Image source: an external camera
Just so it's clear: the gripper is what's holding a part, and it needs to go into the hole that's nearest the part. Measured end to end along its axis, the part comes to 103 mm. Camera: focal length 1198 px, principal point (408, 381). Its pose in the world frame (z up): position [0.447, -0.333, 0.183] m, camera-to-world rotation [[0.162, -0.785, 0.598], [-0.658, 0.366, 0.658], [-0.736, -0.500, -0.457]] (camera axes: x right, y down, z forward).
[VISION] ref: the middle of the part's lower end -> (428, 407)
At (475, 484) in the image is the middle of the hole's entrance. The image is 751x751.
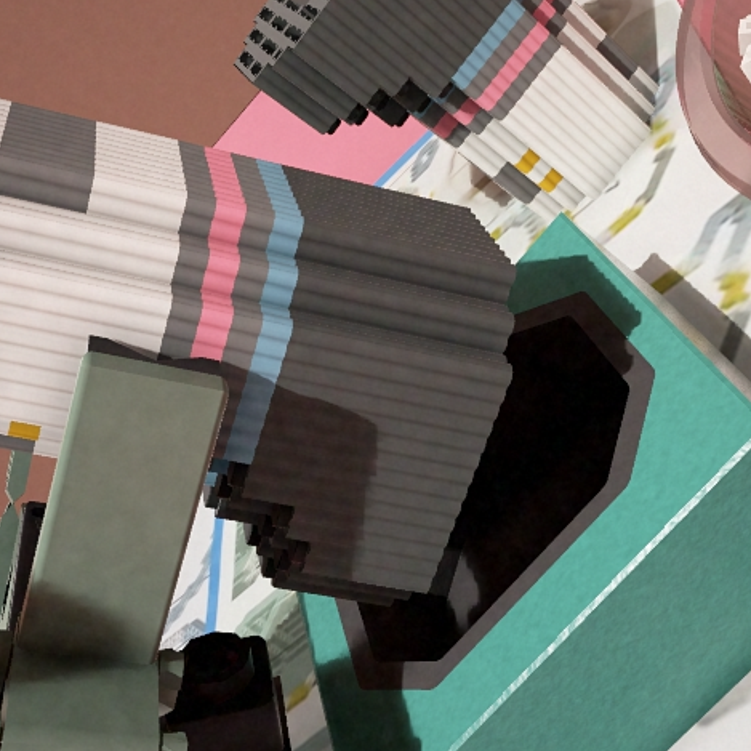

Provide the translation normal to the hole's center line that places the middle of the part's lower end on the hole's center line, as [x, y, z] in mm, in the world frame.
[-4.2, 7.8, 0.0]

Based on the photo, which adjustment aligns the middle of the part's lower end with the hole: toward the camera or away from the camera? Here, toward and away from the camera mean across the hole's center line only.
away

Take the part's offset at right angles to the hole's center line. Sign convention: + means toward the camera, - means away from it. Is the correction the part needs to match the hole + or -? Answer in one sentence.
The correction is -.

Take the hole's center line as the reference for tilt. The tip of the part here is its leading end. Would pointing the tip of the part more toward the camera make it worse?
Yes

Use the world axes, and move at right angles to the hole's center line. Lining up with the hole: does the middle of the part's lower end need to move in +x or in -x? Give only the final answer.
-x

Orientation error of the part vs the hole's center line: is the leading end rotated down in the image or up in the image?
up

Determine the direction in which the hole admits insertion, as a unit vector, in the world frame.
[0.00, 0.00, -1.00]

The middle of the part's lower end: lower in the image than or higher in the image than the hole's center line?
higher

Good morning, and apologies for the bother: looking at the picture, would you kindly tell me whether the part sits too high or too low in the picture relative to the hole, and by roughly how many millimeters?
Too high, by 8.3 mm

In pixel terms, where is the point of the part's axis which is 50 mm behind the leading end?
(190, 361)

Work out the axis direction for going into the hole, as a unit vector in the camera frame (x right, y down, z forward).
[0.74, 0.50, 0.46]

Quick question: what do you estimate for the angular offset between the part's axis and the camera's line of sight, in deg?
70°

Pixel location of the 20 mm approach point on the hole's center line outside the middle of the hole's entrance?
(407, 440)

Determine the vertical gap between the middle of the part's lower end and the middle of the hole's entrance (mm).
21.8 mm

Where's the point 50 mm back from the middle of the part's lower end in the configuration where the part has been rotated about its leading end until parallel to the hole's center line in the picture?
(235, 276)

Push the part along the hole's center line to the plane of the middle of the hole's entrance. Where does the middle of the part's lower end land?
(502, 456)

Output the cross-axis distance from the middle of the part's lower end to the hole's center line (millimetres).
8.9 mm
